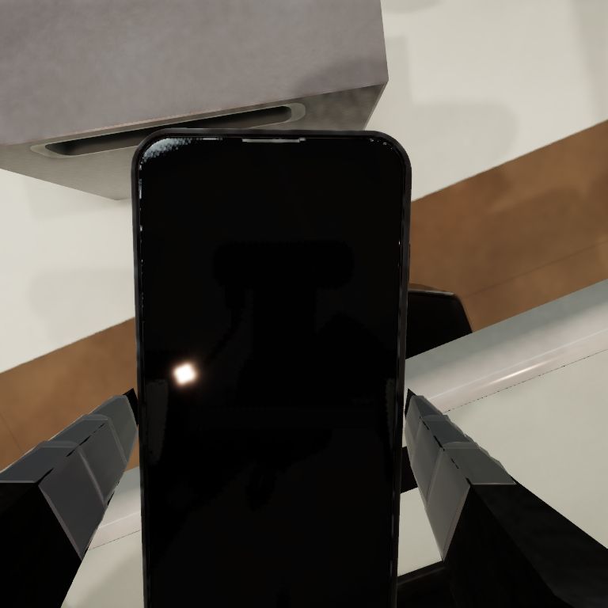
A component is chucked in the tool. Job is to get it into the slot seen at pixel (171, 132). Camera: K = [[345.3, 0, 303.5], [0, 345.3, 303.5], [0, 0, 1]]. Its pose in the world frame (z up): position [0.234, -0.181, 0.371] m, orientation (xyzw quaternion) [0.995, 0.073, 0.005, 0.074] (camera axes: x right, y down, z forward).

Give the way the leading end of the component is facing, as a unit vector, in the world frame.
[-0.13, 0.99, -0.07]
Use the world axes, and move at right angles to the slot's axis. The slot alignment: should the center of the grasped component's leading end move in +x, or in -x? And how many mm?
33 mm -x
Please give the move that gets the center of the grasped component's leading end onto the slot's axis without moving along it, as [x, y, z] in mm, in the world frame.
[-32.9, -10.0, -17.3]
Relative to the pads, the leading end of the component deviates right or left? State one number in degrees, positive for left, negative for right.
-1
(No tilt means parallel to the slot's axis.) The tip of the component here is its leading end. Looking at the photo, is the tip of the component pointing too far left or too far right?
It's pointing too far right.
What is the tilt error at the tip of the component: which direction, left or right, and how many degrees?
Right, 10°
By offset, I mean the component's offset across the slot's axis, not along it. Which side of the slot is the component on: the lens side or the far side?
the lens side
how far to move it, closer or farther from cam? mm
farther, 23 mm
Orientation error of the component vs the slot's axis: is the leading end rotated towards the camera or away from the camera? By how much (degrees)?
2° away
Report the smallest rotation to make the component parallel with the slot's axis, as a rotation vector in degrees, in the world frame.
[4, 1, 9]
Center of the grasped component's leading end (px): (272, 132)
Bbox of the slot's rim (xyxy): [48, 106, 291, 155]
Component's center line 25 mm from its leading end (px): (272, 220)
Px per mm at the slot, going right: 3.1
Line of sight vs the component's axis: 68°
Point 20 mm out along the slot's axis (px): (183, 193)
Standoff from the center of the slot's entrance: 11 mm
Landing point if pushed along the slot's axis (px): (266, 92)
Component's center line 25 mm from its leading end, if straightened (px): (286, 219)
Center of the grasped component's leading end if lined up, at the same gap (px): (178, 166)
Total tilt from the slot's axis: 10°
